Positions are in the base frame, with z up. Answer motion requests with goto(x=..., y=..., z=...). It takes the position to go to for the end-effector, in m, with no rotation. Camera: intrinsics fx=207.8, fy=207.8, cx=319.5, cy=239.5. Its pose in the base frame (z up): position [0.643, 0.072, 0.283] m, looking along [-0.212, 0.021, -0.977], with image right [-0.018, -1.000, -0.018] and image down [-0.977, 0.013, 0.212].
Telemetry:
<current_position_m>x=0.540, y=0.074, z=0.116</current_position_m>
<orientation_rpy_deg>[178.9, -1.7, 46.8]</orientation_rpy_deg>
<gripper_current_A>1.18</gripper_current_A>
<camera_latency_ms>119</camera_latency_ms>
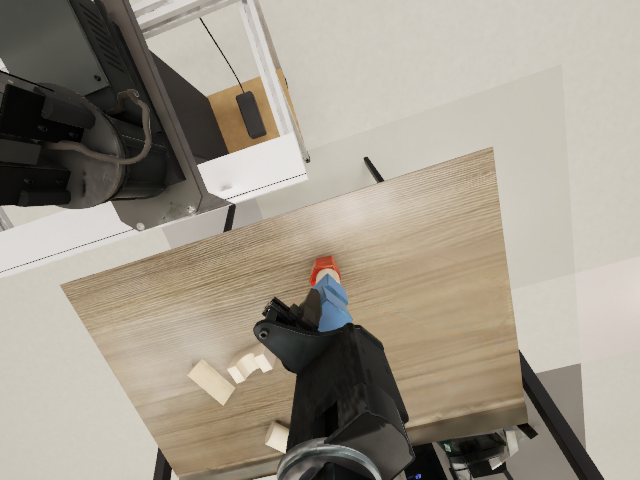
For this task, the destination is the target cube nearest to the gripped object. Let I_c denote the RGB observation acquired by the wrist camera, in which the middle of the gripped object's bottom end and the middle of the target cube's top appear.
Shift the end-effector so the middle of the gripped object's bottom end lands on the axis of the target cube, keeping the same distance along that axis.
goto(x=0.539, y=0.070, z=0.116)

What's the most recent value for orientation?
[178.9, -1.7, 46.8]

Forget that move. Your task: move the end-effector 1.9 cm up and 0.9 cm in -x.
goto(x=0.531, y=0.074, z=0.135)
